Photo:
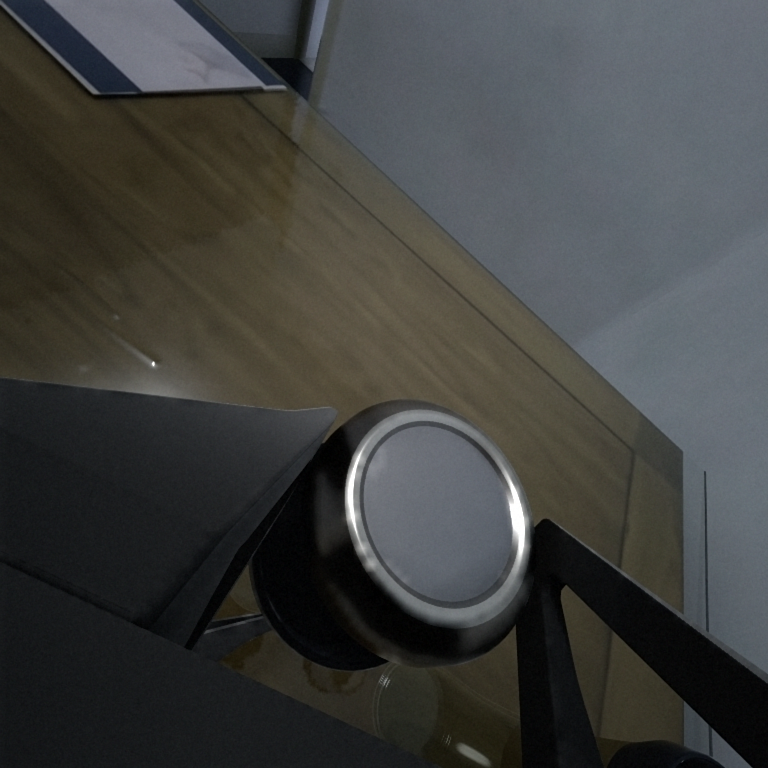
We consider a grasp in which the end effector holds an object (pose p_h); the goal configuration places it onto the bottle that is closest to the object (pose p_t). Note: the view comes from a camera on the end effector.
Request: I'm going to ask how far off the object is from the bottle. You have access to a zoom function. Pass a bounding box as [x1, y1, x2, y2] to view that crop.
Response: [170, 338, 600, 768]
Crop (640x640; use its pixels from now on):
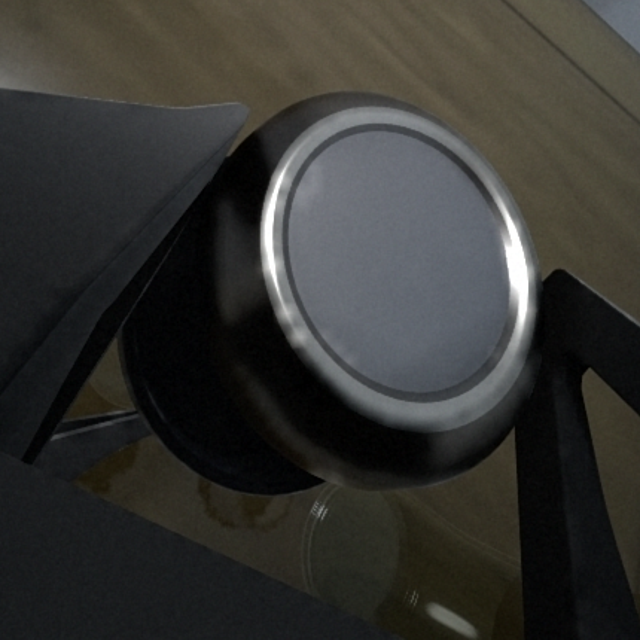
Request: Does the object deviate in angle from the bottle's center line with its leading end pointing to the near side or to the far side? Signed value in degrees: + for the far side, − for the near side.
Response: 1
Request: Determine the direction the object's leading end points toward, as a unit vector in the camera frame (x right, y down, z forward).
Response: [-0.37, 0.52, 0.77]
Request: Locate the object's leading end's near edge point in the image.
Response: [196, 313]
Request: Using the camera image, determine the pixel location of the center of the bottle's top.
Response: [288, 296]
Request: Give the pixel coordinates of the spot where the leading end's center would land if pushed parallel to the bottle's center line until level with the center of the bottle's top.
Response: [338, 272]
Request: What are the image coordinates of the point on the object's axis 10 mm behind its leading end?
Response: [399, 247]
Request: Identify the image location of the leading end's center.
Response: [372, 261]
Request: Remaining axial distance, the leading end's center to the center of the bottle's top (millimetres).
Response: 13.9 mm
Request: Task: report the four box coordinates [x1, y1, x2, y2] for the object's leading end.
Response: [193, 103, 520, 490]
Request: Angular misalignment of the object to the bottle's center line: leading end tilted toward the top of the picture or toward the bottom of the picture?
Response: Down
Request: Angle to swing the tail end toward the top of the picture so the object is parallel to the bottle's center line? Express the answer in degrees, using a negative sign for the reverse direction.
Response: -4
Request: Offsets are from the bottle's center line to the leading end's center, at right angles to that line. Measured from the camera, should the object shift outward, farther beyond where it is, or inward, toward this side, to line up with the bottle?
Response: Inward
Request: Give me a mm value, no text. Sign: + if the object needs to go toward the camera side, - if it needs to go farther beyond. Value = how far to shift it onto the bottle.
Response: 11.7
